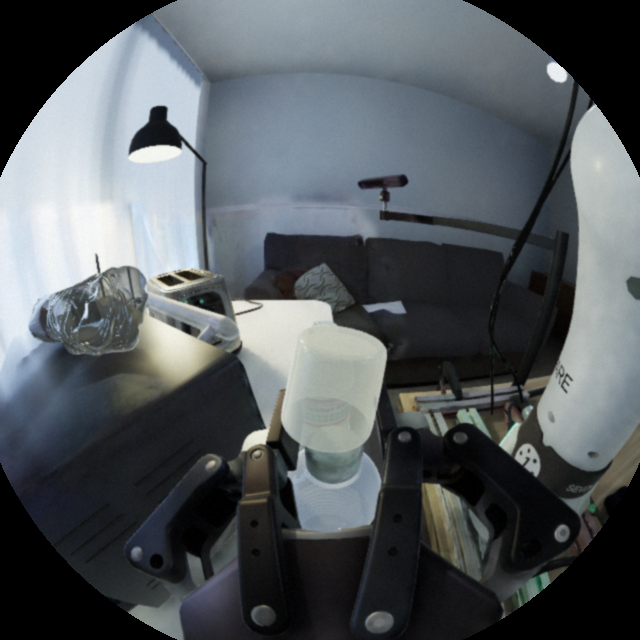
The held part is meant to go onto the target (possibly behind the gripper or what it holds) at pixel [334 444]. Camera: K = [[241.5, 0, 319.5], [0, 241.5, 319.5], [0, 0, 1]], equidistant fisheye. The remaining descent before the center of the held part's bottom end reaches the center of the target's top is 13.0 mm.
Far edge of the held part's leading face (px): (328, 395)
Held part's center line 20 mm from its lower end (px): (335, 381)
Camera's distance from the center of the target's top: 11.5 cm
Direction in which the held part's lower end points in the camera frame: [-0.15, 0.95, 0.27]
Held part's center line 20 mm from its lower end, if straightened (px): (328, 385)
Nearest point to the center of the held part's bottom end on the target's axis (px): (335, 427)
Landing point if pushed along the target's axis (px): (326, 438)
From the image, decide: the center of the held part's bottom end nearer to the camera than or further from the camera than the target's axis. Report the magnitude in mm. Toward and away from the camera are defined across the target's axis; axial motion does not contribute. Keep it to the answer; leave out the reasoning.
Further, 3.8 mm
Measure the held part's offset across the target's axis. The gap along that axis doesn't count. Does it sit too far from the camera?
Yes.
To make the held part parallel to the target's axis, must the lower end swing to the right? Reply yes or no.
Yes
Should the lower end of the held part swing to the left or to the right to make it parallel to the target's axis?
Right
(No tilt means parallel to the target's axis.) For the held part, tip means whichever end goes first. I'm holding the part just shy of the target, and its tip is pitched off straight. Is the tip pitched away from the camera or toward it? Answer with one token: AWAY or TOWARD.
TOWARD
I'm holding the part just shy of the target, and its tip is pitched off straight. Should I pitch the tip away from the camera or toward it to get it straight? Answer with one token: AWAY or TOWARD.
AWAY
